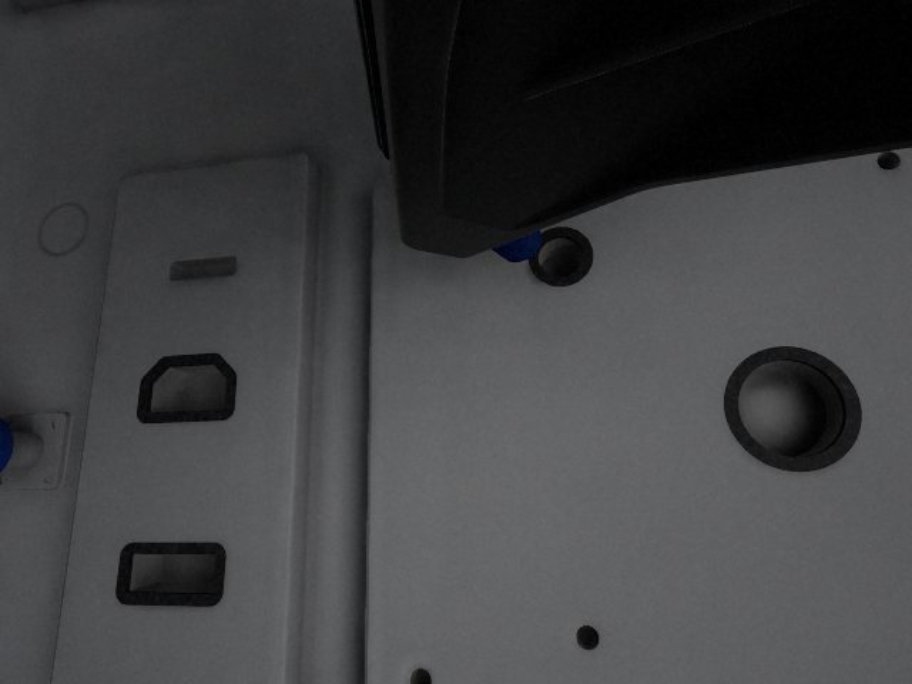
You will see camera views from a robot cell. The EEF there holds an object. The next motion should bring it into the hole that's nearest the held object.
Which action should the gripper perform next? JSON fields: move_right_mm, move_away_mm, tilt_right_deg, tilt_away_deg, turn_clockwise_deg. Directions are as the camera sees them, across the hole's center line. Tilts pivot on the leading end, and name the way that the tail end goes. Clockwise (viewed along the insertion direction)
{"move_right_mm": 7.4, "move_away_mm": 1.5, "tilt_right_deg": 16, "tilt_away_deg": 5, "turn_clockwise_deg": 0}

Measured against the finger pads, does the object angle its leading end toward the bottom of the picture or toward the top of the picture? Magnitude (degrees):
Unclear from this view: probably between 45 degrees up and 10 degrees down. I'd look again from closer, or from another side.

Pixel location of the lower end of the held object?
(519, 241)

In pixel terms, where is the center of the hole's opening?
(560, 256)

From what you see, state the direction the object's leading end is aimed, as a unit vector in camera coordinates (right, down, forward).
[0.45, 0.12, 0.89]

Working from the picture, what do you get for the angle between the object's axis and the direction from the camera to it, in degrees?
26 degrees

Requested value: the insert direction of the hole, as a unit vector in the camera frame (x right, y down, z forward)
[0.18, 0.23, 0.96]

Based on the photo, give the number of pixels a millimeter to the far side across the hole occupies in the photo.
4.7

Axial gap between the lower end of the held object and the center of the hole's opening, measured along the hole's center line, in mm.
13 mm

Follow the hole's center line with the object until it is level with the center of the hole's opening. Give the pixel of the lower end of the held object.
(524, 267)
